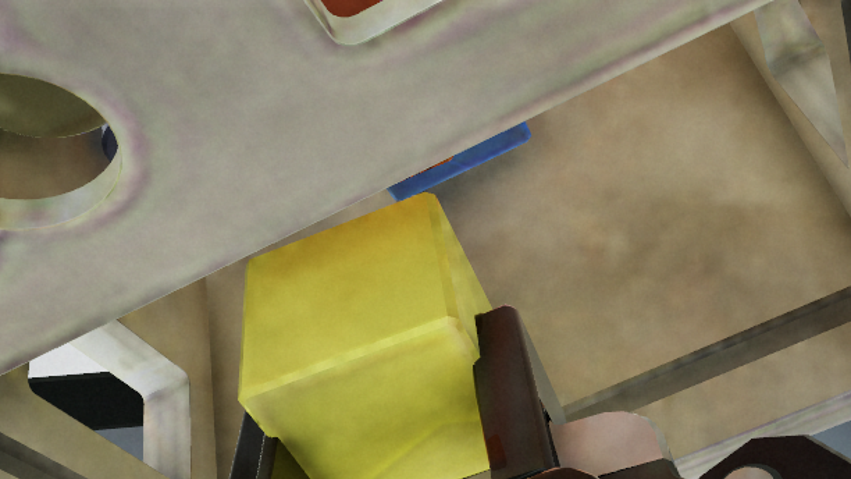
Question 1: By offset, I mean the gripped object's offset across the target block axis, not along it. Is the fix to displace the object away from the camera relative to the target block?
Yes
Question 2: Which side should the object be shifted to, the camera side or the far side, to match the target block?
The far side, 2.8 mm.
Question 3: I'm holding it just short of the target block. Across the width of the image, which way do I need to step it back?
To the right.
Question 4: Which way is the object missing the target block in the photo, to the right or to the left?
It's missing it to the left.
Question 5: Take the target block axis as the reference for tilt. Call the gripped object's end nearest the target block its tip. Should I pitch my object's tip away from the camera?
No.
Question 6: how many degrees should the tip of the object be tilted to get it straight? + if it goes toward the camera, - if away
+11°
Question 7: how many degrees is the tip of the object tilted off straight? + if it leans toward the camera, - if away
-11°
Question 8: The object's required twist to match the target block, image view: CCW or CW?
CCW
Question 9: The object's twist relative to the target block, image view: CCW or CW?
CW
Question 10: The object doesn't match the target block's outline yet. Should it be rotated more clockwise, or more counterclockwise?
It should be rotated more counterclockwise.
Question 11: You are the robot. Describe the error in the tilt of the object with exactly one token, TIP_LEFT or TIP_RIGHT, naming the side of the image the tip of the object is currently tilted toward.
TIP_RIGHT
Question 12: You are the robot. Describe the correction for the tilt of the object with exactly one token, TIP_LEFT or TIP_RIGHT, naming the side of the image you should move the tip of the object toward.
TIP_LEFT
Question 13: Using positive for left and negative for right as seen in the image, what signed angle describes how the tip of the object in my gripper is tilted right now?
-3°
